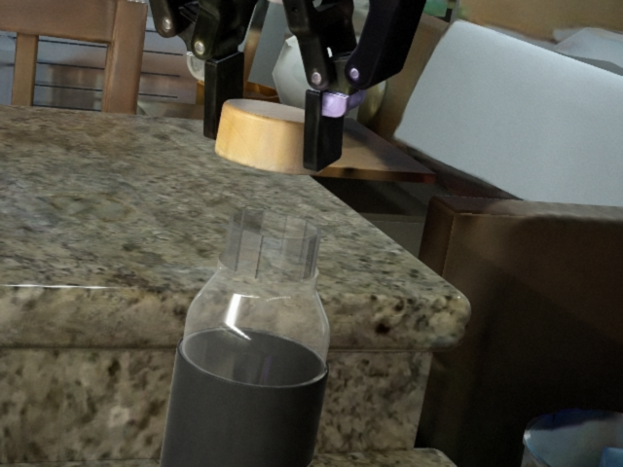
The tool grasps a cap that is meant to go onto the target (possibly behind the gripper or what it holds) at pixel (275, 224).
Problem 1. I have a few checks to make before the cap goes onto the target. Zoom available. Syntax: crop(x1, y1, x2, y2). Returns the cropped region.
crop(160, 80, 380, 300)
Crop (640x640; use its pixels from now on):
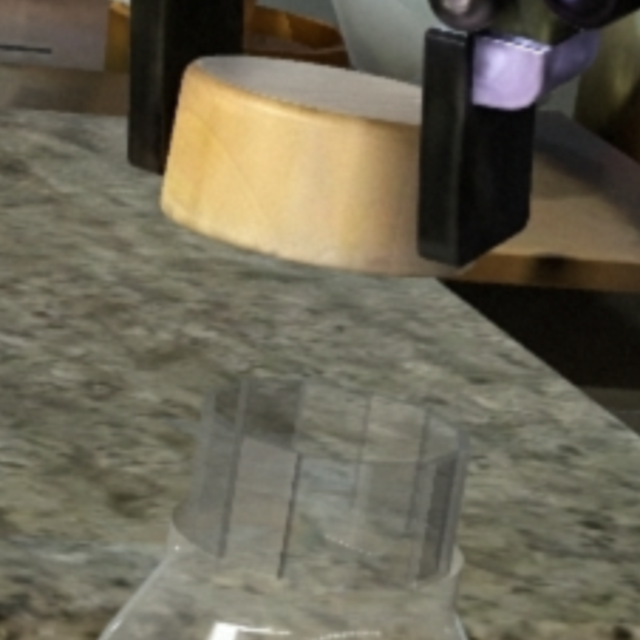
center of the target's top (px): x=337, y=420
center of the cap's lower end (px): x=316, y=236
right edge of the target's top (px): x=473, y=443
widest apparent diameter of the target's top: 274 px
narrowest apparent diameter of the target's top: 76 px
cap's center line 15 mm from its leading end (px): x=334, y=142
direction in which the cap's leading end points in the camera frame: [-0.19, 0.95, 0.23]
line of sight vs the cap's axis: 79°
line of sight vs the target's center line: 74°
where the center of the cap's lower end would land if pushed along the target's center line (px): x=289, y=406

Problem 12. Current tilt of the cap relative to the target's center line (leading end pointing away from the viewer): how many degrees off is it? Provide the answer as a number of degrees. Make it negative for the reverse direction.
-3

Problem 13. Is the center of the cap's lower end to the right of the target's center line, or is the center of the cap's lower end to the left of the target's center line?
left

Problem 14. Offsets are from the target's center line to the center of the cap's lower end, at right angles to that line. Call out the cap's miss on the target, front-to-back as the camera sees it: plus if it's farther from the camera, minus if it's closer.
+3.7 mm

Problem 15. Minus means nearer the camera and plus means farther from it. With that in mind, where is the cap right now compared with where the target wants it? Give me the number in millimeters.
+3.7 mm

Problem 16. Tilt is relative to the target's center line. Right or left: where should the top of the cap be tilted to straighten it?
left
